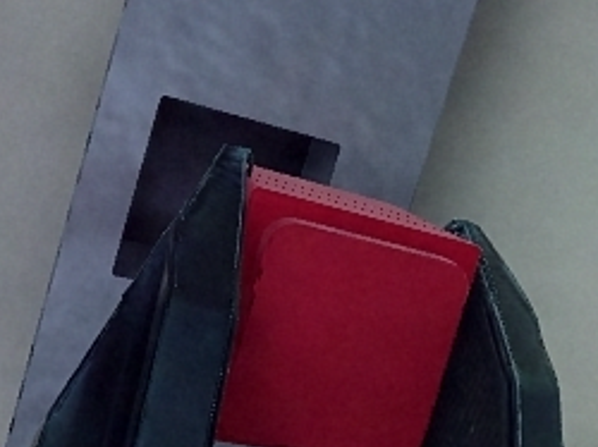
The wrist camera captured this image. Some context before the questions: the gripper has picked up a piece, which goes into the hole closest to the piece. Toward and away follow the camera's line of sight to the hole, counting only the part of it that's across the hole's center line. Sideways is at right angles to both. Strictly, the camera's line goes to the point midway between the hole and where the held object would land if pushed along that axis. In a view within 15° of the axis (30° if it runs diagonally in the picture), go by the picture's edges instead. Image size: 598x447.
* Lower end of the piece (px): [283, 269]
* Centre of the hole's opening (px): [229, 208]
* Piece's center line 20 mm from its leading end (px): [308, 300]
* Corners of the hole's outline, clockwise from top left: [161, 94], [341, 144], [290, 311], [110, 275]
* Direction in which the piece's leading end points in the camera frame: [-0.30, -0.12, 0.95]
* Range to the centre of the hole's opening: 14.7 cm
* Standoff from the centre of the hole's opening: 11.9 mm
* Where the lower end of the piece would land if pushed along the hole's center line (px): [273, 248]

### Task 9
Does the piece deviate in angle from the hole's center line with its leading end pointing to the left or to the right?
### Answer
Left

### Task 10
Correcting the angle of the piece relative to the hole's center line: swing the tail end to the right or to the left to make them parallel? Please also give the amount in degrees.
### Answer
3° left

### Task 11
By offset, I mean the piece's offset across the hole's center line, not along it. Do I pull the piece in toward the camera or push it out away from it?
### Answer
Pull it in toward the camera, 10.7 mm.

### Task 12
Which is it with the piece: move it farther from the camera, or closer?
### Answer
Move it closer to the camera, 10.7 mm.

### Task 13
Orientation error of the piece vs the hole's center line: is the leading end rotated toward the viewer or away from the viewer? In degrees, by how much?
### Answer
5° away

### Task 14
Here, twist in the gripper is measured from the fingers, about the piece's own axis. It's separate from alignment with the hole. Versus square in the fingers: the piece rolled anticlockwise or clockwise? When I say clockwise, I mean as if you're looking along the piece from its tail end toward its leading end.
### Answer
Anticlockwise
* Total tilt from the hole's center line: 6°
